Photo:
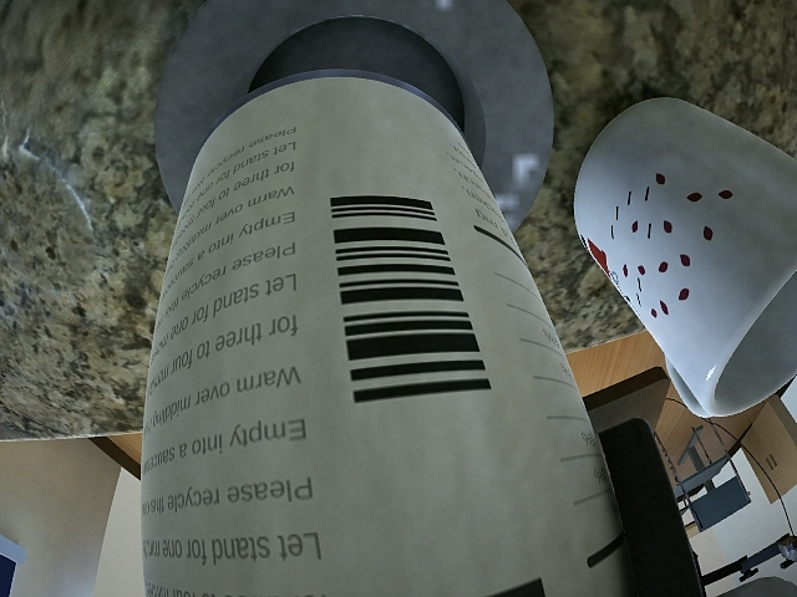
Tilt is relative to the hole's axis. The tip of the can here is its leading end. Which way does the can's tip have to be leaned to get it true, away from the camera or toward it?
Away
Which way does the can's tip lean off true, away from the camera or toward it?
Toward
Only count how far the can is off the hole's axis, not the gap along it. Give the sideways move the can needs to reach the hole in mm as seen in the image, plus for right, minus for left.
+6 mm
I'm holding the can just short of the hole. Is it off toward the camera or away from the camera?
It's off away from the camera.
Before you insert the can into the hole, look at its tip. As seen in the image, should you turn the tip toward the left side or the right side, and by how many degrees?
The right side, 5.7 degrees
